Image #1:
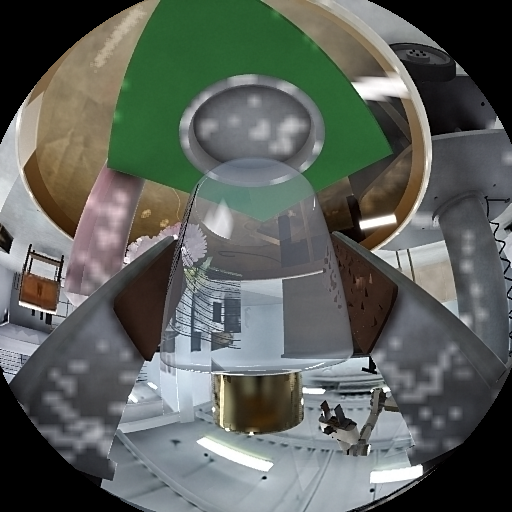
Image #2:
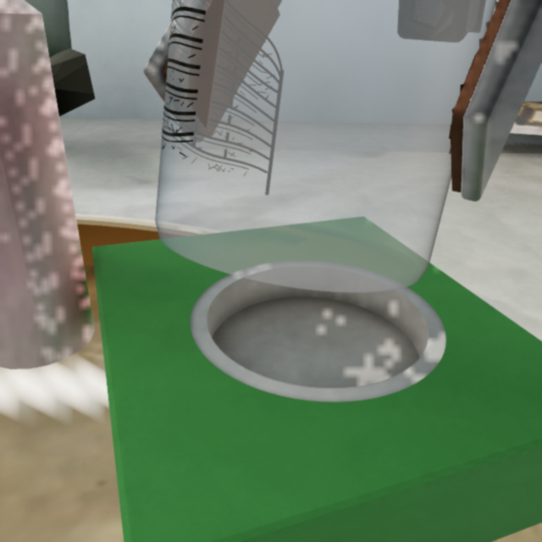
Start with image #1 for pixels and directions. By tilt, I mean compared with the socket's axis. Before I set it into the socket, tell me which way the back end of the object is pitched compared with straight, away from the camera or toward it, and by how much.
Toward the camera by 12°
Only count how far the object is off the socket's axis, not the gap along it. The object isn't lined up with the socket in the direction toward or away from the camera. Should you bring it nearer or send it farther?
Nearer
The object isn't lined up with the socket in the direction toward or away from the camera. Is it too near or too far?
Too far
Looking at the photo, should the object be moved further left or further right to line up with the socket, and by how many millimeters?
Further left, 0.7 mm
